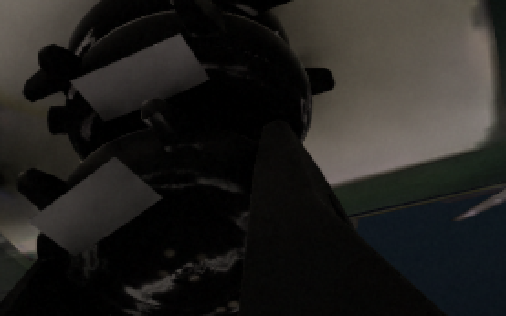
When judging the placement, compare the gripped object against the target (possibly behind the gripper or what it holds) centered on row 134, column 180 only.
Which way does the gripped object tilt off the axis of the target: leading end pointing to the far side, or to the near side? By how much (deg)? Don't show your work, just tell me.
11.7° to the far side
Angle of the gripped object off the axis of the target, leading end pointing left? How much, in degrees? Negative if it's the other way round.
-0.9
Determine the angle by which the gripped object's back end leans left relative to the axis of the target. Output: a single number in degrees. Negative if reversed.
0.9
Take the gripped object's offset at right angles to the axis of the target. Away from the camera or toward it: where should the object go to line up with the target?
Toward it
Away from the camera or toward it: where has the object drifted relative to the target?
Away from it
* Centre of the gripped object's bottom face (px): [180, 216]
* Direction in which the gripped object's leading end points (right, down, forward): [0.00, -0.66, 0.75]
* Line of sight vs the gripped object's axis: 44.4°
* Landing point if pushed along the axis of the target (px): [179, 177]
